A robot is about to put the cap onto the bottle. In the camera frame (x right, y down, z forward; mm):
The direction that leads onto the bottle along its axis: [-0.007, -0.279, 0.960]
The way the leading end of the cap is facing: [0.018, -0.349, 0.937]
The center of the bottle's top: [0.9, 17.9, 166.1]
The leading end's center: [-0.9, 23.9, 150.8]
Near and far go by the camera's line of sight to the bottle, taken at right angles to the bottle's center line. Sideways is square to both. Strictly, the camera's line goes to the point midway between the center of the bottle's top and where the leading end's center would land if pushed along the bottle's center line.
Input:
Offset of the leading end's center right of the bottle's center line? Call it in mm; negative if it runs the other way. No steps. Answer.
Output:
-2.0
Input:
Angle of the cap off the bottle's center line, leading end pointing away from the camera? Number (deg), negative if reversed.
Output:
-4
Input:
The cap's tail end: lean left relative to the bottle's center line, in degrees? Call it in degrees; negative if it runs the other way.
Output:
2
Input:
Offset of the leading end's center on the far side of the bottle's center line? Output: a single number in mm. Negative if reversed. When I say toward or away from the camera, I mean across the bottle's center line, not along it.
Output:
1.4
